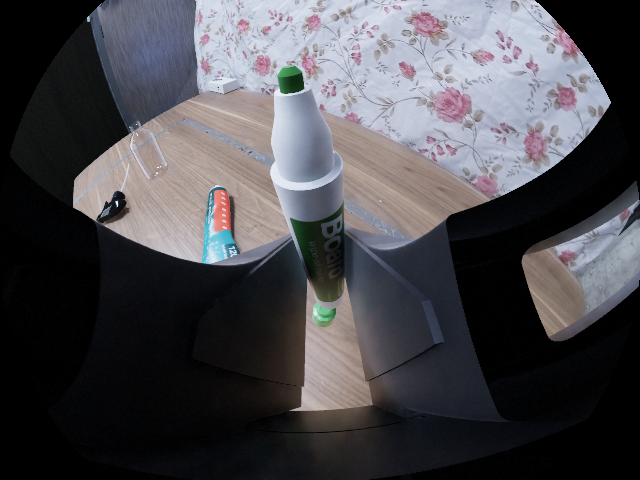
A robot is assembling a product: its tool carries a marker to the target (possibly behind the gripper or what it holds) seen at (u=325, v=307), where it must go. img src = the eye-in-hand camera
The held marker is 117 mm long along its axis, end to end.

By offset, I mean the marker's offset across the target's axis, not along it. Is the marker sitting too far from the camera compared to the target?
Yes
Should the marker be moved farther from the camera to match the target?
No
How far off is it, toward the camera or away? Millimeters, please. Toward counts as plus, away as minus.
-2 mm
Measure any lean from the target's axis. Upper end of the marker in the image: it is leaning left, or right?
left
